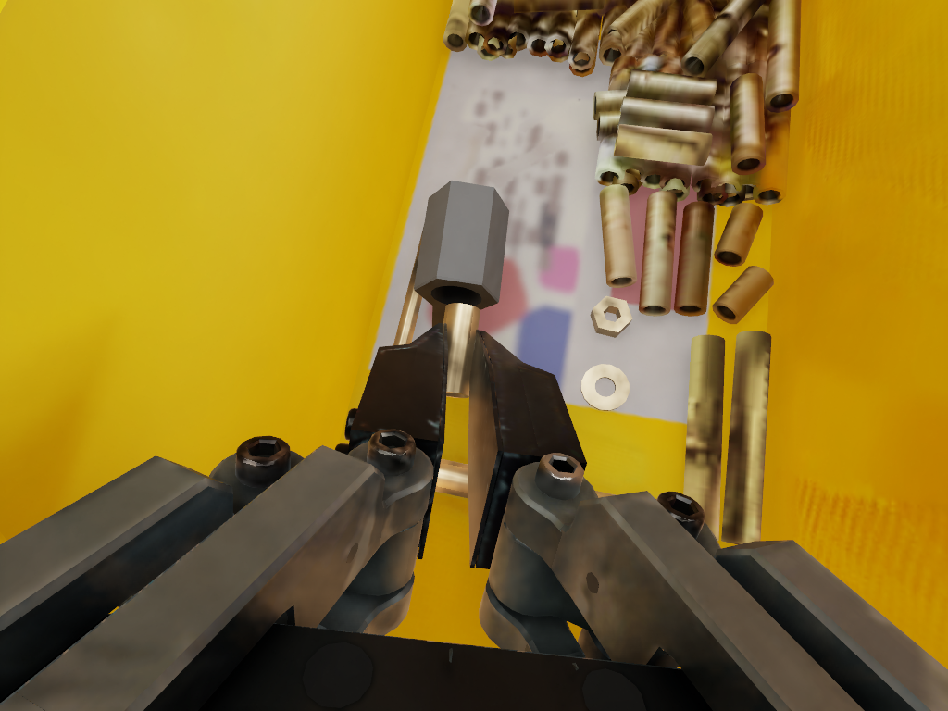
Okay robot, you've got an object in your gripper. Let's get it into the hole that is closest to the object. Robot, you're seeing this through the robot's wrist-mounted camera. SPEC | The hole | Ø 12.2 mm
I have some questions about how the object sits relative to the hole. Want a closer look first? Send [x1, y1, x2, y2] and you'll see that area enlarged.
[380, 260, 560, 440]
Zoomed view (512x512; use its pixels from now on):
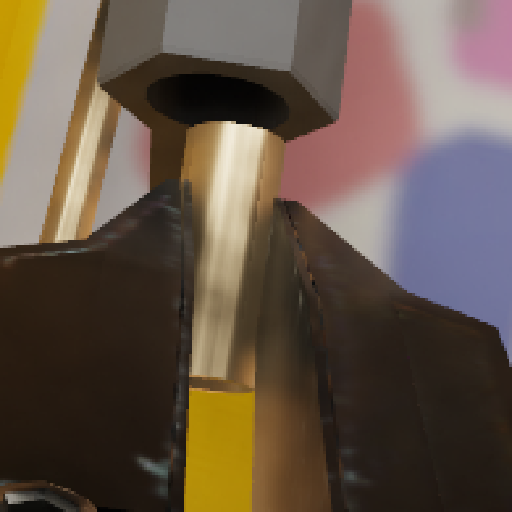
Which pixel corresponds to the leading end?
(236, 139)
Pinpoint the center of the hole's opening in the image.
(217, 104)
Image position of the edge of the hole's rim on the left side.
(144, 94)
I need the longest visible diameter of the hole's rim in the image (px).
146 px
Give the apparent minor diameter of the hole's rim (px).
56 px
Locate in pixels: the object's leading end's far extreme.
(233, 154)
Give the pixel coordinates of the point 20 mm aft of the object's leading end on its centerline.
(204, 375)
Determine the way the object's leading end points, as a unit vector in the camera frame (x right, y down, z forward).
[0.12, -0.97, 0.23]
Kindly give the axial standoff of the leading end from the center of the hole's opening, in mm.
3.0 mm
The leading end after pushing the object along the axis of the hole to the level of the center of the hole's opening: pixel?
(240, 106)
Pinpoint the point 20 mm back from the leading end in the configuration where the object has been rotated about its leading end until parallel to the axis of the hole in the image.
(205, 372)
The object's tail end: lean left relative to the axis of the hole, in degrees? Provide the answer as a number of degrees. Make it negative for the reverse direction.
0
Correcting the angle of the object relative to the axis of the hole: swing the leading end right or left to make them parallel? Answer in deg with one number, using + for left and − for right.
0
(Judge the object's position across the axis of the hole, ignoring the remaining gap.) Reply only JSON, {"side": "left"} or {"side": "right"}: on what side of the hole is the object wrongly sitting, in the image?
{"side": "right"}
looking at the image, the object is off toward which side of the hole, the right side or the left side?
the right side
